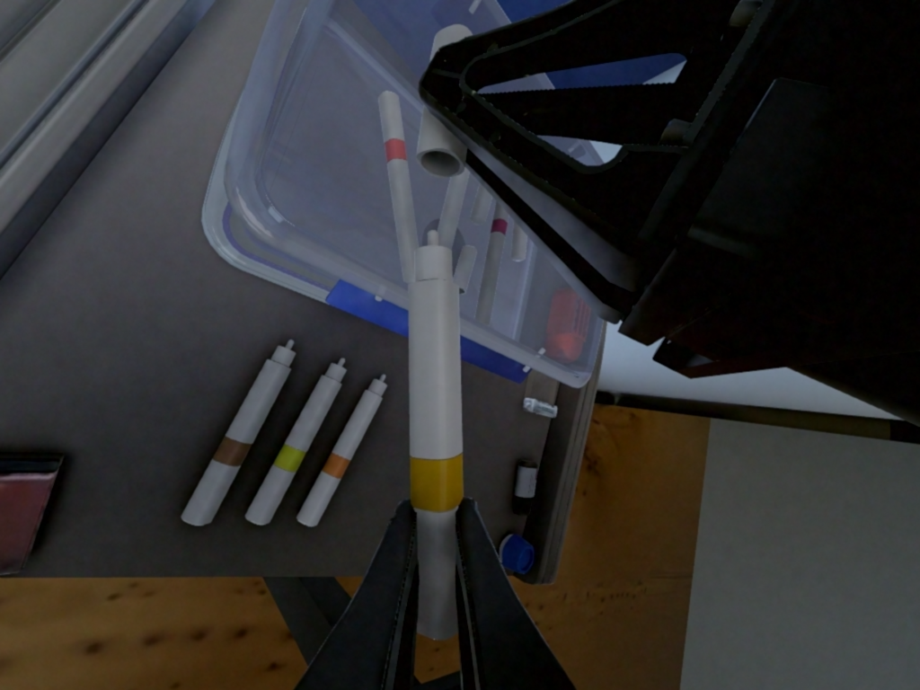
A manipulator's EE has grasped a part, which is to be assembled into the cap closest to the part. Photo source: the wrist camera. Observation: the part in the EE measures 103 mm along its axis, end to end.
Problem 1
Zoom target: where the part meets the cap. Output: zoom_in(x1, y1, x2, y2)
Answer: zoom_in(280, 120, 560, 400)
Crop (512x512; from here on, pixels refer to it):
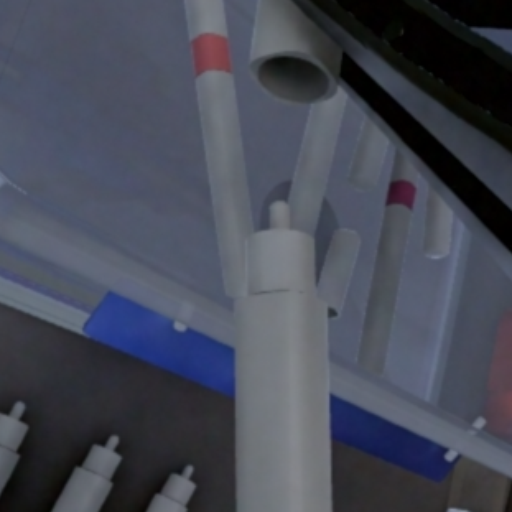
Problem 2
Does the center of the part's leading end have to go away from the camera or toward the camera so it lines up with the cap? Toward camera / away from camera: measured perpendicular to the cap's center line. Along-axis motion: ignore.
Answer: Toward
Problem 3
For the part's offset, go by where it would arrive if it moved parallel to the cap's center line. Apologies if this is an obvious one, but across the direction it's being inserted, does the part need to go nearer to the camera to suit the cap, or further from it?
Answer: nearer
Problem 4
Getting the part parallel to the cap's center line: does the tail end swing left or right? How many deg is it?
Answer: 8° left
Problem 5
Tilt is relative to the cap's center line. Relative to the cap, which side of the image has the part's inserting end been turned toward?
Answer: Left
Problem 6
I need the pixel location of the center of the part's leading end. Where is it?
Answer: x=279, y=201
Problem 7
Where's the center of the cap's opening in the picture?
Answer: x=293, y=79
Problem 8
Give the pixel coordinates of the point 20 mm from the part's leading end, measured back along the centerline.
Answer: x=281, y=332
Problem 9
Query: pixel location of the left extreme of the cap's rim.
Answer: x=257, y=72
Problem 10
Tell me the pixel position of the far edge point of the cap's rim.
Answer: x=290, y=100
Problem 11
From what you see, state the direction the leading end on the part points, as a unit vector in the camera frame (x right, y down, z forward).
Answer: [-0.02, -1.00, 0.08]
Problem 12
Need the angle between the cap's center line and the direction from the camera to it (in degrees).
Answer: 58
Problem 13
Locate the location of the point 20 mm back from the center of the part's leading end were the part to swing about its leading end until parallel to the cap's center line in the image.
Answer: x=261, y=330
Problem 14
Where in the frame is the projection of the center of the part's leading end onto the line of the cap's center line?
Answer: x=277, y=199
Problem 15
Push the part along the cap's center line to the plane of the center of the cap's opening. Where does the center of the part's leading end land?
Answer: x=295, y=82
